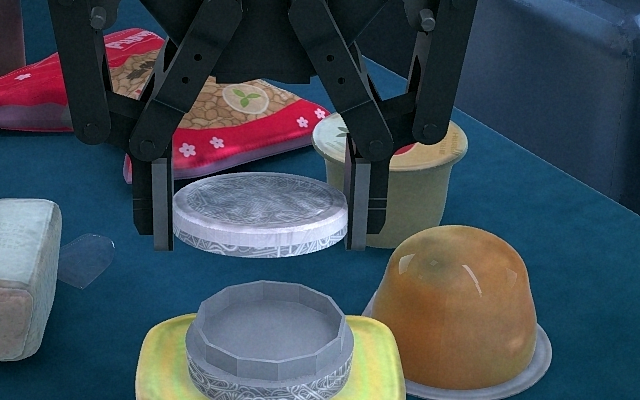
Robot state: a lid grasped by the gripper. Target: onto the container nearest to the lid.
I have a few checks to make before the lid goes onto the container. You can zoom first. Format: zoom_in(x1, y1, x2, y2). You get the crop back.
zoom_in(50, 40, 410, 400)
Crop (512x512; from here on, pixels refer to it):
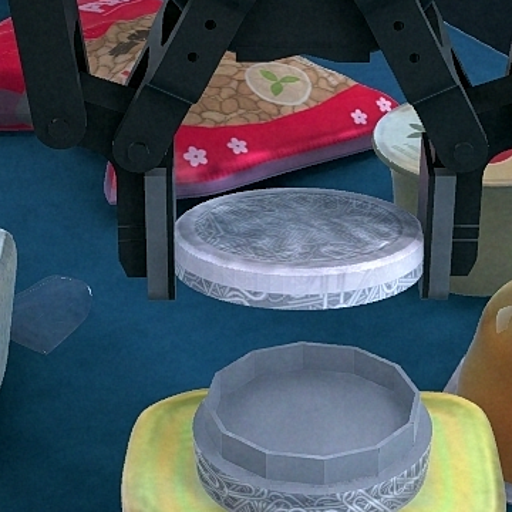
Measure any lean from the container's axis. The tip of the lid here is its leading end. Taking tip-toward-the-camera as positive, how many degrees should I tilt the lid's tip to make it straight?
-8 degrees
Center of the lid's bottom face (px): [298, 263]
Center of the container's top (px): [313, 397]
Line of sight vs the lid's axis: 69°
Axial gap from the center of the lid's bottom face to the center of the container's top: 40 mm
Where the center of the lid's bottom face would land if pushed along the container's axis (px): [297, 397]
